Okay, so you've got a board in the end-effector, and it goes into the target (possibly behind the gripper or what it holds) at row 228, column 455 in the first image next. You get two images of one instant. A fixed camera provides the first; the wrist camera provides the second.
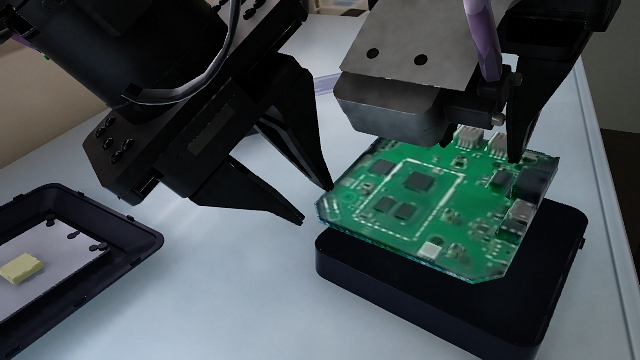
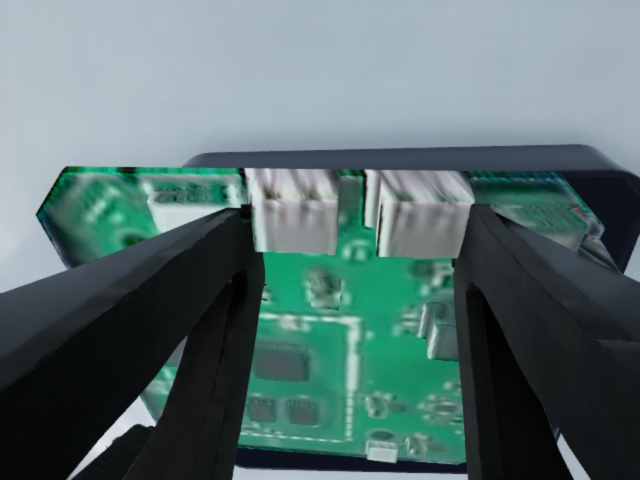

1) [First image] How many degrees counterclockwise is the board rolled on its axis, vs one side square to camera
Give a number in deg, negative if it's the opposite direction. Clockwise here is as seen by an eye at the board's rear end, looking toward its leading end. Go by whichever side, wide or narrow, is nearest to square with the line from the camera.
-25
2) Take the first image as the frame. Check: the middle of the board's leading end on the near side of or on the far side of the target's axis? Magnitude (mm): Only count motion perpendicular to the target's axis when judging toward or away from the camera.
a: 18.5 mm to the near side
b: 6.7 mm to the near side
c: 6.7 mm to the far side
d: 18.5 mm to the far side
d
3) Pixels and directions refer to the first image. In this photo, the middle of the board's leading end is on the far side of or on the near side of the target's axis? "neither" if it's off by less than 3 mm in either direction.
Far side
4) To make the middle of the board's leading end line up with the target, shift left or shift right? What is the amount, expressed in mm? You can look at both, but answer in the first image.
Right, 13.9 mm
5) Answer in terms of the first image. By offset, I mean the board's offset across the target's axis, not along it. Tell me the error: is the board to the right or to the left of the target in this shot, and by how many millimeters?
To the left, 13.9 millimeters
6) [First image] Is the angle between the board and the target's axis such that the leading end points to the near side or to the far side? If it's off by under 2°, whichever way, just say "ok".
Far side
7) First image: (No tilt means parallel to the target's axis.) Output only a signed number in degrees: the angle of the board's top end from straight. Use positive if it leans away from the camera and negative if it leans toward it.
-7
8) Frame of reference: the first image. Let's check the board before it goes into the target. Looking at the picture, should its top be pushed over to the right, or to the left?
Right
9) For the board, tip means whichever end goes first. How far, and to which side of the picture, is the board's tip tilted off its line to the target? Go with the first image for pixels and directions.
6° to the right
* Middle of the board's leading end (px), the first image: x=434, y=187
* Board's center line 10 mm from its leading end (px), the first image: x=434, y=173
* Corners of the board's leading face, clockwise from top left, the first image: x=396, y=120, x=563, y=159, x=495, y=293, x=303, y=216
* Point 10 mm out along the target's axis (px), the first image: x=458, y=213
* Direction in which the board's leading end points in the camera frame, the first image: [0.14, 0.77, 0.62]
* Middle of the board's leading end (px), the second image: x=314, y=353
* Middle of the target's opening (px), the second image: x=386, y=358
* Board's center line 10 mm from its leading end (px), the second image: x=309, y=390
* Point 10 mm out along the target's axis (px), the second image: x=389, y=387
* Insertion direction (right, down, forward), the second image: [0.05, -0.52, 0.85]
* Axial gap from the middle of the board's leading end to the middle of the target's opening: 11.1 mm
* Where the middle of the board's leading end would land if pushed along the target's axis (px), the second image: x=316, y=322
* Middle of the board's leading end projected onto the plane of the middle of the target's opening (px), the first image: x=432, y=204
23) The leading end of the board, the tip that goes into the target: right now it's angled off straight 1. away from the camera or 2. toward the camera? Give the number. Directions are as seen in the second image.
2
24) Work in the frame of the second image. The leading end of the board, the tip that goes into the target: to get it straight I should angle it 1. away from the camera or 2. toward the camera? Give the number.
1
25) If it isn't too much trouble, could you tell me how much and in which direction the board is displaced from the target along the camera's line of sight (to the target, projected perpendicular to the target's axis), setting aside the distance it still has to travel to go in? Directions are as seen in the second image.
13.7 mm toward the camera
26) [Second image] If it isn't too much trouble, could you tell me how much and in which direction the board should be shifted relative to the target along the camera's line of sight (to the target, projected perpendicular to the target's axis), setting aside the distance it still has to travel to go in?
13.7 mm away from the camera
